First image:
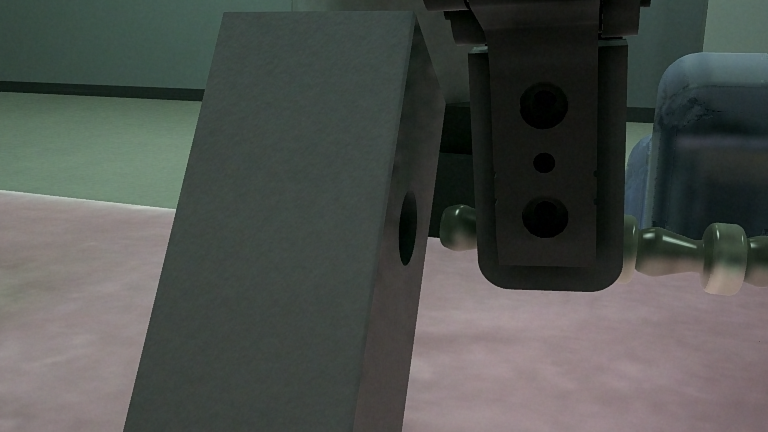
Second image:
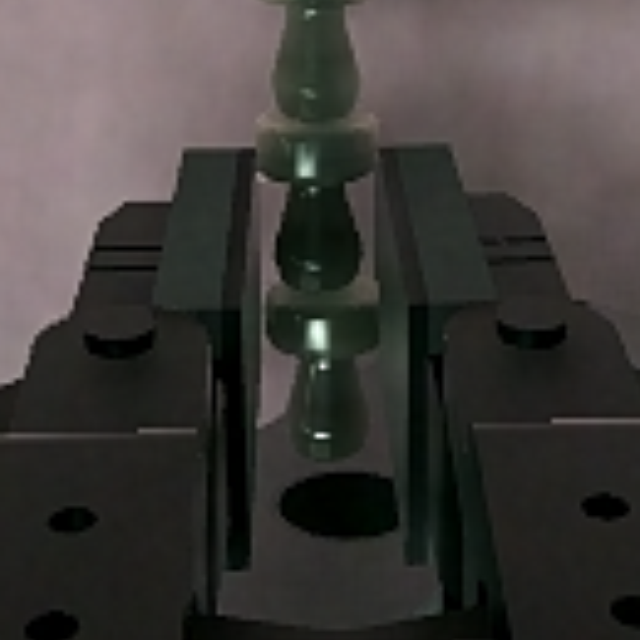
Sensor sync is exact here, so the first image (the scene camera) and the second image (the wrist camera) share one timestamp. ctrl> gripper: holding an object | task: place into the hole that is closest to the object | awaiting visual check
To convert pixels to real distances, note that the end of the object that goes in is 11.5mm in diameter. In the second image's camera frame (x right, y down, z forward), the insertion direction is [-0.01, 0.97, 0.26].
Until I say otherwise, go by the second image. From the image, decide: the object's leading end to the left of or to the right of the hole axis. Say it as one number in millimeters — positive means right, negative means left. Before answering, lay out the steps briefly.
Leading end at [328, 450], hole at [347, 504]
Gap along the axis ≈ 5.6 mm
Pushed straight in, it lands at [328, 503]
Its miss has a component of 19.8 px left
Scale that way ≈ 10.46 px/mm
Offset = 19.8 / 10.46 = 1.9 mm
Final answer: -1.9

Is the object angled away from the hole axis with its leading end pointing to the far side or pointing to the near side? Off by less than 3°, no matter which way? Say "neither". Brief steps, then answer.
Leading end at [328, 450]
30 mm back along its center line: [323, 143]
If it were straight, that would be at [329, 146]
The difference has a component of 3.6 px to the far side
At about 3.17 px/mm, that's 3.6 / 3.17 = 1.1 mm
Its back end leans asin(1.1 / 30) = 2° that way, so its leading end points to the near side
Final answer: neither

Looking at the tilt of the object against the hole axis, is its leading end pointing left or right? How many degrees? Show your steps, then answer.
Leading end at [328, 450]
30 mm back along its center line: [323, 143]
If it were straight, that would be at [329, 146]
The difference has a component of 5.8 px left
At about 11.04 px/mm, that's 5.8 / 11.04 = 0.5 mm
Its back end leans asin(0.5 / 30) = 1° that way, so its leading end points right
Final answer: Right, 1°
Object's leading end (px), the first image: [442, 226]
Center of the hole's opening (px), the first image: [408, 227]
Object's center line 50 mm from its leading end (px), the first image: [751, 258]
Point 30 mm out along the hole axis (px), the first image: [585, 240]
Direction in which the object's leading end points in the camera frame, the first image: [-0.97, -0.10, 0.24]
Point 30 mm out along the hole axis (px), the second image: [350, 206]
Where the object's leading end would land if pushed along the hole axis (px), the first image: [410, 224]

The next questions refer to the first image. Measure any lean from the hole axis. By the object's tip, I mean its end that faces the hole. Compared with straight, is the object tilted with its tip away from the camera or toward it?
It's tilted with its tip toward the camera.
